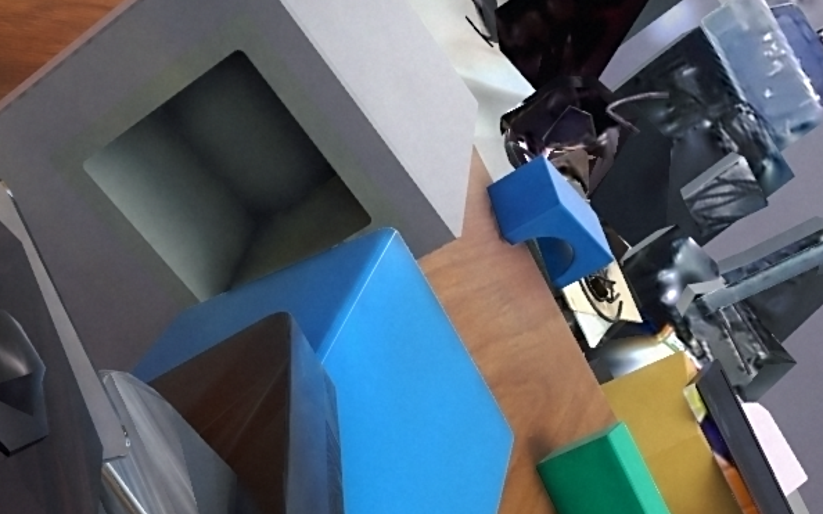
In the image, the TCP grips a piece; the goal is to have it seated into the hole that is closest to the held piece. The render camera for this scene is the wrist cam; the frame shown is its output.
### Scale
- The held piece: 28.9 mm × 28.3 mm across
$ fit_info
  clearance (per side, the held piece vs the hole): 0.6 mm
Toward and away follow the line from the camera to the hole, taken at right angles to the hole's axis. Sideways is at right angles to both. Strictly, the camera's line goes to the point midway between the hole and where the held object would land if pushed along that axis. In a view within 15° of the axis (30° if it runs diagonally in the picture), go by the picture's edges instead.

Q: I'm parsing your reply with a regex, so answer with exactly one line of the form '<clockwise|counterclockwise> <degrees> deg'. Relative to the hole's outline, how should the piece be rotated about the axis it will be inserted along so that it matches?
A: counterclockwise 5.8 deg

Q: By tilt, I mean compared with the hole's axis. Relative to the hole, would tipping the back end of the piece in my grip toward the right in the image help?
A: Yes

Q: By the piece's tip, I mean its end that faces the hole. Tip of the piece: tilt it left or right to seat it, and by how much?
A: Left by 7.3°
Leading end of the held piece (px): x=346, y=371
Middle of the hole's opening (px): x=226, y=192
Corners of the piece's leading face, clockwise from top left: x=178, y=308, x=395, y=217, x=520, y=436, x=305, y=496
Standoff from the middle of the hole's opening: 0.0355 m
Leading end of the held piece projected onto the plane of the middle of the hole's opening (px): x=385, y=222
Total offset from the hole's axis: 0.0225 m
